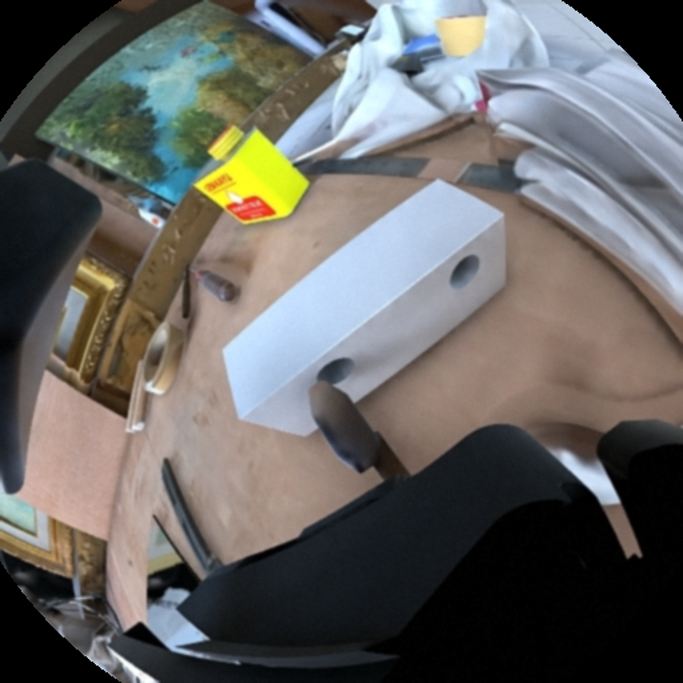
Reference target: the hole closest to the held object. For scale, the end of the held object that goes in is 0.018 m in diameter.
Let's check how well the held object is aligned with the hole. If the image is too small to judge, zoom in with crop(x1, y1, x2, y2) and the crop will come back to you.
crop(220, 350, 410, 540)
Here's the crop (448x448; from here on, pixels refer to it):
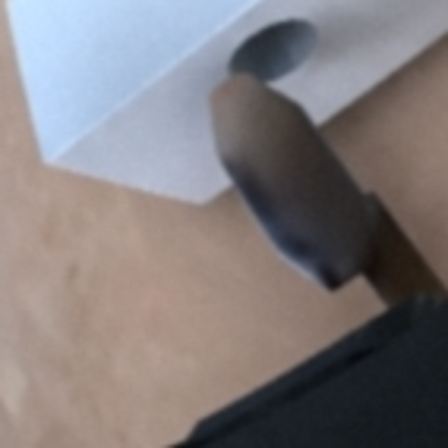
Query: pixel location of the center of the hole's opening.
(274, 53)
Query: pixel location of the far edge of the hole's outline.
(284, 76)
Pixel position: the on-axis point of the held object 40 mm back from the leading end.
(356, 268)
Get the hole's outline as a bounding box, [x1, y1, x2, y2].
[228, 19, 318, 85]
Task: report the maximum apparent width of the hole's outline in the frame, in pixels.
101 px
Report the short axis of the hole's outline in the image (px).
51 px
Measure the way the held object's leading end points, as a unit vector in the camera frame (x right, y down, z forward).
[-0.56, -0.72, 0.42]
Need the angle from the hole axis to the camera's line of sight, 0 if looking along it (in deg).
58°
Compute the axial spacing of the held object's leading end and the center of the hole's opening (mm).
3 mm
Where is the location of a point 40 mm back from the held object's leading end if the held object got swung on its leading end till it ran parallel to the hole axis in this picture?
(327, 280)
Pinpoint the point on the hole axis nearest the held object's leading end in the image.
(281, 67)
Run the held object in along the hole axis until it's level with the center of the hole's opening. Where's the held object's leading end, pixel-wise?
(222, 73)
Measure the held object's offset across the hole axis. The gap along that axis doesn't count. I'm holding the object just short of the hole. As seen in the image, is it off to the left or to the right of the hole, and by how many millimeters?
To the left, 10 mm
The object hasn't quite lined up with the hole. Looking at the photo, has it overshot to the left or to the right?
It has overshot to the left.
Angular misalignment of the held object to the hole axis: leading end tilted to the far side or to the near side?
Near side
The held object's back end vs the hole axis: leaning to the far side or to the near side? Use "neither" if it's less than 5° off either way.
Far side
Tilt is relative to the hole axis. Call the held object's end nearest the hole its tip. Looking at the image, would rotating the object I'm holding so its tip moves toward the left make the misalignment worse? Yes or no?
Yes
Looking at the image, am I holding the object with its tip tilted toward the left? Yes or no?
Yes
